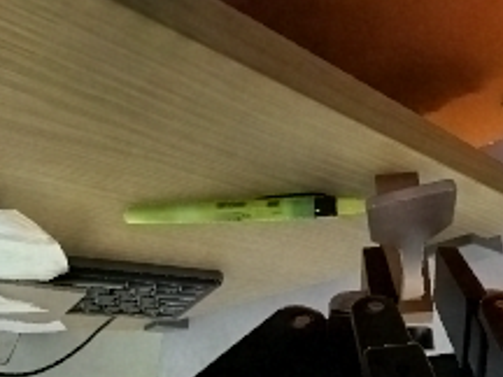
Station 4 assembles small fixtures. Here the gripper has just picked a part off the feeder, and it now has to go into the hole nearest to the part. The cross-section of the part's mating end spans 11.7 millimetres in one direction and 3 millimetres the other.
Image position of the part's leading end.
x=412, y=294
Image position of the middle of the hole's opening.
x=411, y=296
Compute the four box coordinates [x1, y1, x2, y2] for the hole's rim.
[399, 292, 423, 300]
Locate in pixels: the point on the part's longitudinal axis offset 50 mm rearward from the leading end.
x=412, y=275
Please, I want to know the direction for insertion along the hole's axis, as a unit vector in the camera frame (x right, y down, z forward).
[0.13, 0.45, 0.88]
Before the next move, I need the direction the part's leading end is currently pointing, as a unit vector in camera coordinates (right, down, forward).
[0.12, 0.43, 0.89]
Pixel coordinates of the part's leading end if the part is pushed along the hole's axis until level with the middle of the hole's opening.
x=412, y=297
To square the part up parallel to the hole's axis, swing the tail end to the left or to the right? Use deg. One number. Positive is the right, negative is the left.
0
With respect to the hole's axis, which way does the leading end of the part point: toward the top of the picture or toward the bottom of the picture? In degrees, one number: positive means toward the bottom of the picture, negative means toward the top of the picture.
-1
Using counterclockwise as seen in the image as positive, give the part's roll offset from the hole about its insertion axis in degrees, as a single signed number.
9
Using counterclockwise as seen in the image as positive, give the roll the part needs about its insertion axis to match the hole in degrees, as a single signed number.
-9
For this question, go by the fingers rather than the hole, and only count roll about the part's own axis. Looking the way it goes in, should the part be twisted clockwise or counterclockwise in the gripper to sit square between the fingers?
It should be twisted clockwise in the gripper.
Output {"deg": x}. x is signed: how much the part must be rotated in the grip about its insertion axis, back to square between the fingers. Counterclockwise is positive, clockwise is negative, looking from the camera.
{"deg": -11}
